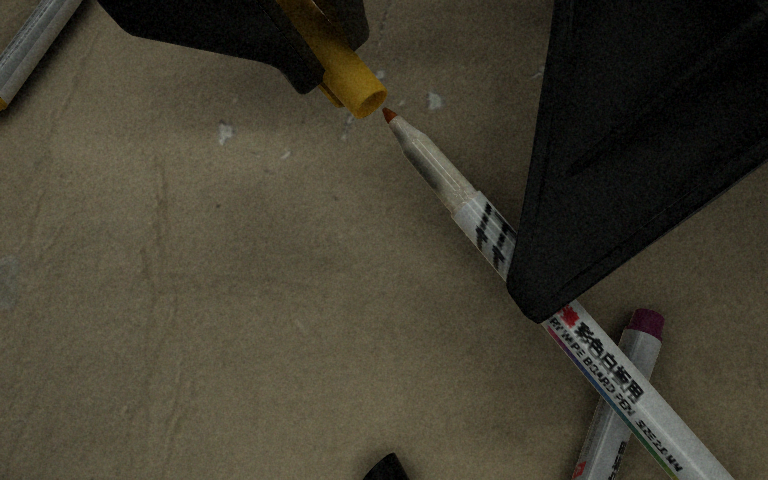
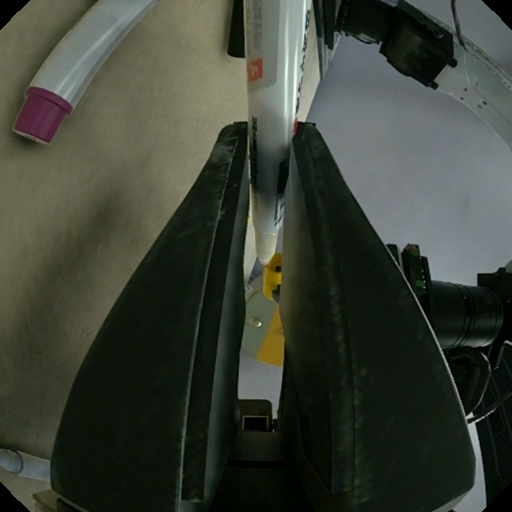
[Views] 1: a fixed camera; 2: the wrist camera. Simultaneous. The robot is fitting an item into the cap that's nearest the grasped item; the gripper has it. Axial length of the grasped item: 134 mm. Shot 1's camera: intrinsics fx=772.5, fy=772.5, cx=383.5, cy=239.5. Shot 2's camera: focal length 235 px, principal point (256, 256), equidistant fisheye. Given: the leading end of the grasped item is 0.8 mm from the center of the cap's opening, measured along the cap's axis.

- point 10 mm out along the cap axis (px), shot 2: (279, 252)
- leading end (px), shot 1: (383, 108)
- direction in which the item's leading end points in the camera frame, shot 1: [-0.62, -0.75, 0.22]
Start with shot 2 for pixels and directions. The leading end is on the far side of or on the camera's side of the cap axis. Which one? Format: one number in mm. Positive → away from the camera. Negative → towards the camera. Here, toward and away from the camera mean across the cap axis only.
-2.0
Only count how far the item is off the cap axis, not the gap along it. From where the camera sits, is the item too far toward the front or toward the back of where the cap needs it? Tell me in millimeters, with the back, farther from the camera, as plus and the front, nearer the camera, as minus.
-2.0 mm
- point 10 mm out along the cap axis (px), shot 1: (395, 132)
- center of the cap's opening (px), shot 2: (277, 263)
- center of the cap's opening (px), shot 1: (371, 104)
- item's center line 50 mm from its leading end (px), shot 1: (507, 252)
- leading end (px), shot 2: (264, 264)
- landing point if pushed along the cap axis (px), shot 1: (381, 106)
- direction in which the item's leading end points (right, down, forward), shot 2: [0.00, 0.46, 0.89]
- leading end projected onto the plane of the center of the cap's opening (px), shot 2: (264, 265)
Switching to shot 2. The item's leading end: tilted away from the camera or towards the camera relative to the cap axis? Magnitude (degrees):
towards, 0.2 degrees
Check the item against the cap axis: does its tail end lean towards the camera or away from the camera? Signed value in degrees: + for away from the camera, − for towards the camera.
0.2
